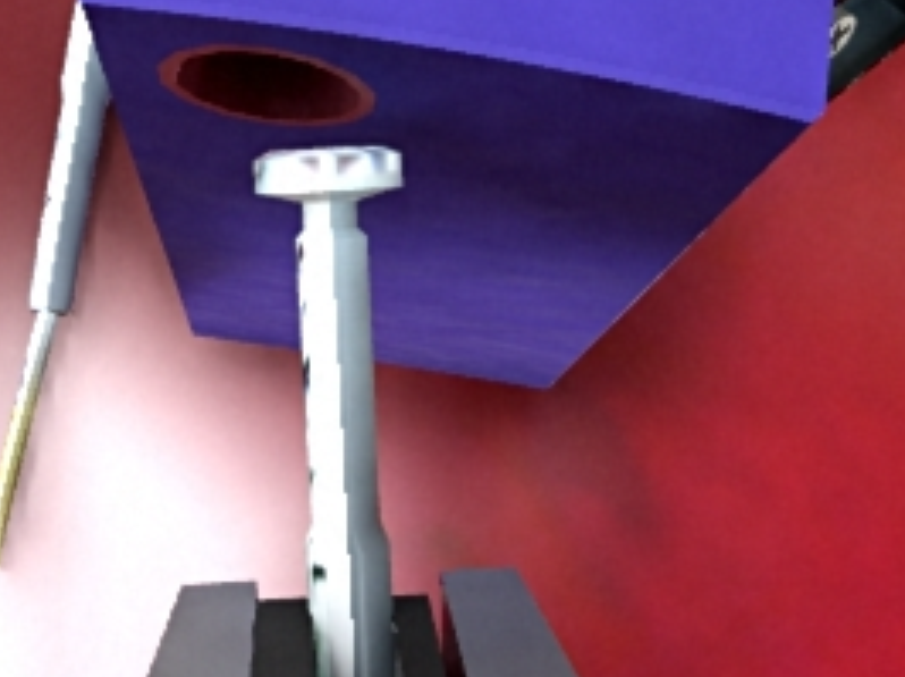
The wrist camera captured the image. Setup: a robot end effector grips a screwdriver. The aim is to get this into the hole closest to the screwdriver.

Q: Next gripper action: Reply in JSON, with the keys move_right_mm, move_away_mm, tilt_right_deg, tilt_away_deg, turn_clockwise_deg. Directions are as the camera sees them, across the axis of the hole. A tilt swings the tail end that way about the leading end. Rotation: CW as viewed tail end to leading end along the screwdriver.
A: {"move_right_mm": -3.4, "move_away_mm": 0.0, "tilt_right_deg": -12, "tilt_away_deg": -18, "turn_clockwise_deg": 0}
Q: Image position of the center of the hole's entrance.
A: (266, 87)
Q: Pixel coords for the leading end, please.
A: (326, 148)
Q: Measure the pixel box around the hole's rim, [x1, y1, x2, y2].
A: [174, 52, 359, 120]
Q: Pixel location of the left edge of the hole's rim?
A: (172, 74)
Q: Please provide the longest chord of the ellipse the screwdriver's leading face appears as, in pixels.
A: 146
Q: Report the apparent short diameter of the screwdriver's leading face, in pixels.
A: 1
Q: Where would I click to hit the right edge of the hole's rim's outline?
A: (360, 102)
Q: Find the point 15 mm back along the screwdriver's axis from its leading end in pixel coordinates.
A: (341, 447)
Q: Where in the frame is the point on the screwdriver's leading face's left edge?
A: (252, 152)
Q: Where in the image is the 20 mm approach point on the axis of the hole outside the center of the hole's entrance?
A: (200, 486)
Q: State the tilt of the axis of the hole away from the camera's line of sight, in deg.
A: 70
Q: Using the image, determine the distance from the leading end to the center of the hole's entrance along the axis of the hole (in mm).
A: 2.7
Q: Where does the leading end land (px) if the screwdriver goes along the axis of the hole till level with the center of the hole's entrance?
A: (334, 98)
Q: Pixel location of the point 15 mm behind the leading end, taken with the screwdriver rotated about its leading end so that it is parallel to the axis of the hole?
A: (279, 447)
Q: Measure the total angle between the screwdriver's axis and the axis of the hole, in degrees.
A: 22
